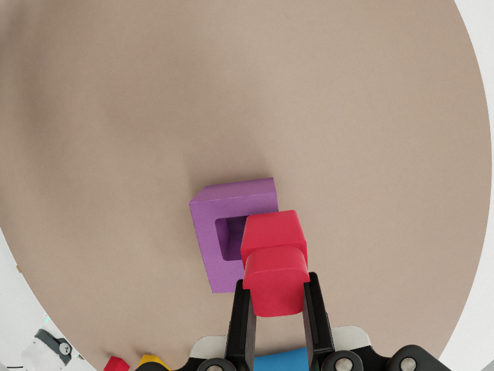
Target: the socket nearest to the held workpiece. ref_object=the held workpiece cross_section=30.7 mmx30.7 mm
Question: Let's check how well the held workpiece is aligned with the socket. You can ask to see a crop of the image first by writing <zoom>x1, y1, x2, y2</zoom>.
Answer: <zoom>200, 180, 370, 350</zoom>
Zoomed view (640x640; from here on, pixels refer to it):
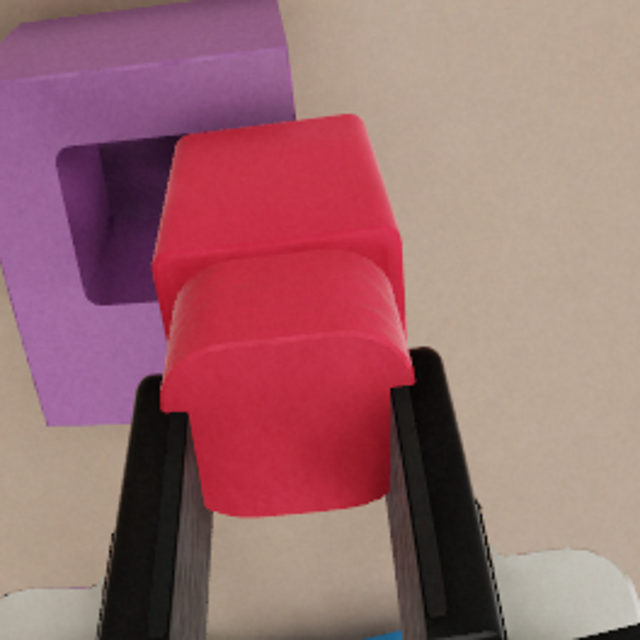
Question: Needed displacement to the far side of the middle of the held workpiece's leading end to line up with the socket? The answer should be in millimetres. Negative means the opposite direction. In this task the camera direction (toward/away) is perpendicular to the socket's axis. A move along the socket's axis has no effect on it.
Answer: +4.6
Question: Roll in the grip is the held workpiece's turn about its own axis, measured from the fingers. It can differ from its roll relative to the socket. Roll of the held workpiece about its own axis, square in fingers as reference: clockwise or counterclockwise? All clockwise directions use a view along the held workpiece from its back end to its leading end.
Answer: Counterclockwise
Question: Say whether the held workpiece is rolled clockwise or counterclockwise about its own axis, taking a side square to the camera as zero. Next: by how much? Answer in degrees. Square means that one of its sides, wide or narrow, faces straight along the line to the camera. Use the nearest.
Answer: 3.2 deg counterclockwise
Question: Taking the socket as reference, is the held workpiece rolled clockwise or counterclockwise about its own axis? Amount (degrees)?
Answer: 0.9 deg counterclockwise
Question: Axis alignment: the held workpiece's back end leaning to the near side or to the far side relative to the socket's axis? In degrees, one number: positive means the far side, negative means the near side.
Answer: -0.3
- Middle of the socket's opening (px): (160, 223)
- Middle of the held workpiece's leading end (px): (279, 209)
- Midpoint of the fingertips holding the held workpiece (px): (293, 416)
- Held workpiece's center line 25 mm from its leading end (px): (284, 289)
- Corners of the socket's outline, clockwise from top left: (52, 147), (241, 127), (262, 292), (87, 306)
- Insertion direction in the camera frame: [0.07, -0.24, 0.97]
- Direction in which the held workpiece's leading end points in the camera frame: [0.08, -0.23, 0.97]
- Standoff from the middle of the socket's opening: 1.7 mm
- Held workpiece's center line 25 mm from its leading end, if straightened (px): (287, 290)
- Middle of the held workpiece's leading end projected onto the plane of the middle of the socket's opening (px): (279, 204)
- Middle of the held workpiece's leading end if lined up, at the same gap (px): (159, 228)
